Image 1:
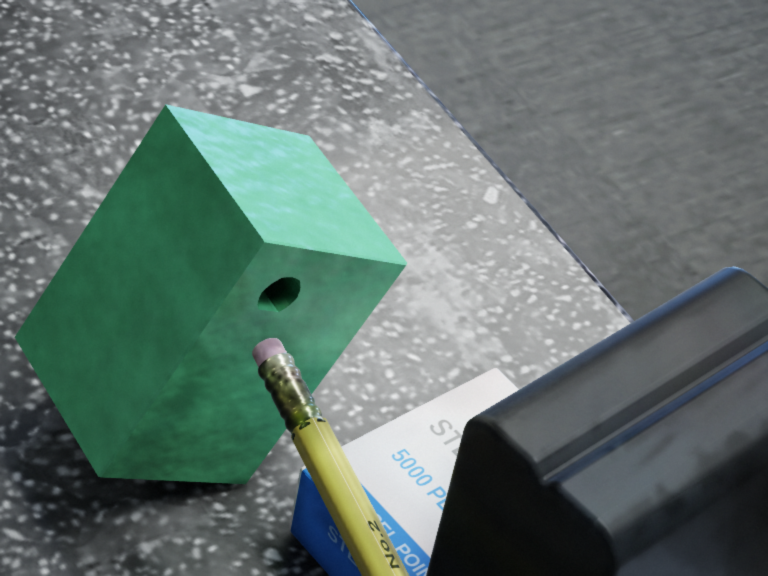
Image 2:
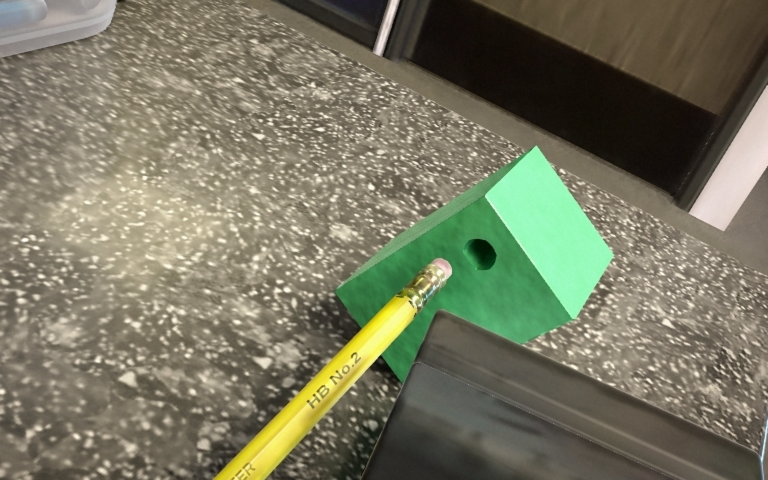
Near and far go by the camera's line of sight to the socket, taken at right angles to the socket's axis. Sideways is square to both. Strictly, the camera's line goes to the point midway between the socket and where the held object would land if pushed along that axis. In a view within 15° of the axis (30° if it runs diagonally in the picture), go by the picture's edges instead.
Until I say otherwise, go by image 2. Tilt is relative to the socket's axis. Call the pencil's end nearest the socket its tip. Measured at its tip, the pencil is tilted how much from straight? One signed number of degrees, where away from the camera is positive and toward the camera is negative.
-9°
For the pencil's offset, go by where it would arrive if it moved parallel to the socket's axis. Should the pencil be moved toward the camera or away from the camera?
toward the camera
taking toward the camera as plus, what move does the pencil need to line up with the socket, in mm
+6.2 mm
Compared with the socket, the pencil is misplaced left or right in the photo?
Left
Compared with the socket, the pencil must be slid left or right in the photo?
Right
